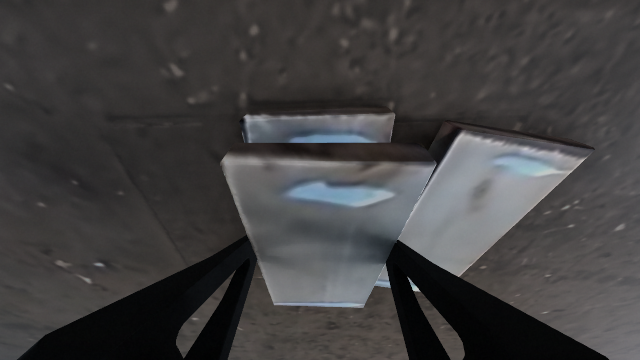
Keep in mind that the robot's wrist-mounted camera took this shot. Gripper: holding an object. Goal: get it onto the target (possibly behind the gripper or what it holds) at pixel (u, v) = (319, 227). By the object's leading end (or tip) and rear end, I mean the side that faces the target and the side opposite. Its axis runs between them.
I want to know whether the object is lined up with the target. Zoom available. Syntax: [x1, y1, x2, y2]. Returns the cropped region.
[120, 0, 470, 350]
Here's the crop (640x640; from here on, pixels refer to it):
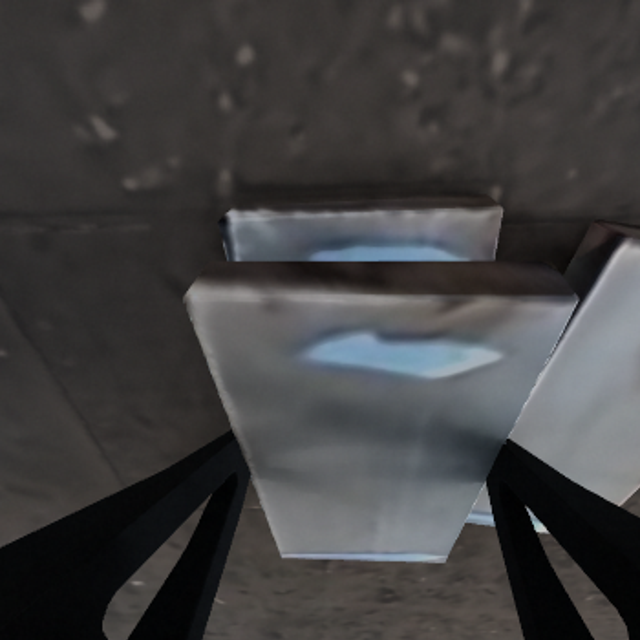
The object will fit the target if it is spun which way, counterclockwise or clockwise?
counterclockwise
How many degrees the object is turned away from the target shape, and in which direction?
3° clockwise
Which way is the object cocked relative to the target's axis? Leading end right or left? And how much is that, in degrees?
Right, 1°
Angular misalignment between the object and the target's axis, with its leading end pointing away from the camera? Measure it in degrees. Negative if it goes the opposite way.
-7
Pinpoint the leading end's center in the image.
[366, 445]
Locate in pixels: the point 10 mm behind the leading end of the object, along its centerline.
[366, 471]
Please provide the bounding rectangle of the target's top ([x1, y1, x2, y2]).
[207, 207, 506, 522]
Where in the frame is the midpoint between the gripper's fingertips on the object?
[368, 442]
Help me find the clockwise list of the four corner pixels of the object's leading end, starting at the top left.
[198, 250], [552, 261], [440, 530], [286, 525]
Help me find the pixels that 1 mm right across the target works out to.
2.6
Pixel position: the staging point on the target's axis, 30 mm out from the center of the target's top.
[363, 488]
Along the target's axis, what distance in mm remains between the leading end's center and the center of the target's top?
12.2 mm
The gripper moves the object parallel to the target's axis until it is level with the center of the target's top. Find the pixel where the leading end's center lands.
[367, 419]
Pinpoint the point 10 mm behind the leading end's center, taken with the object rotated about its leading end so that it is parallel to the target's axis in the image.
[366, 469]
